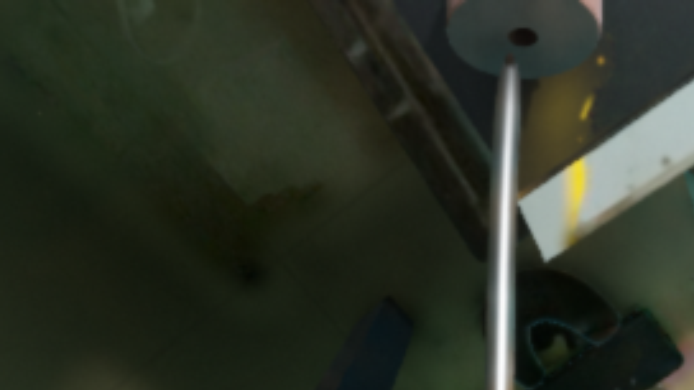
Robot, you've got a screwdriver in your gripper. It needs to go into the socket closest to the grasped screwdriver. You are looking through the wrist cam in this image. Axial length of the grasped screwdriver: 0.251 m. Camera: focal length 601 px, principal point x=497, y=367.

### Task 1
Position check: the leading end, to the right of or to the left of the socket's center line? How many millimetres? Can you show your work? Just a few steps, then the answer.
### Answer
Leading end at x=510, y=55, socket at x=522, y=37
Gap along the axis ≈ 2.8 mm
Pushed straight in, it lands at x=510, y=42
Its miss has a component of 12.2 px to the left
Scale that way ≈ 5.1 px/mm
Offset = 12.2 / 5.1 = 2.4 mm
=> Left, 2.4 mm
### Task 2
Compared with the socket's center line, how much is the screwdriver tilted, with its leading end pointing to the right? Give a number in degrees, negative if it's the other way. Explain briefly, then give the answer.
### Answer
Leading end at x=510, y=55
50 mm back along its center line: x=504, y=289
If it were straight, that would be at x=499, y=306
The difference has a component of 4.3 px to the right
At about 5.48 px/mm, that's 4.3 / 5.48 = 0.8 mm
Its rear end leans asin(0.8 / 50) = 1° that way, so its leading end points to the left
=> -1
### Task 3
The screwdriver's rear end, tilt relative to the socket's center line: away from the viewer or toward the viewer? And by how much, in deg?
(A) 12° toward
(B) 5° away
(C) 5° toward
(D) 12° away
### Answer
A
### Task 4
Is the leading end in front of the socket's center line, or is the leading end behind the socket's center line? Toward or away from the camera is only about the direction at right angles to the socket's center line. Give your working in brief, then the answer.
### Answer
Leading end at x=510, y=55, socket at x=522, y=37
Gap along the axis ≈ 2.8 mm
Pushed straight in, it lands at x=510, y=42
Its miss has a component of 4.8 px away from the viewer
Scale that way ≈ 3.13 px/mm
Offset = 4.8 / 3.13 = 1.5 mm
=> Behind
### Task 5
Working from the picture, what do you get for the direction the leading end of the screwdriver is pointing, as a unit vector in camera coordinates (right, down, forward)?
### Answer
[0.03, -0.96, 0.28]
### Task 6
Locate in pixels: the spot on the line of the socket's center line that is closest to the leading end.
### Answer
x=522, y=51
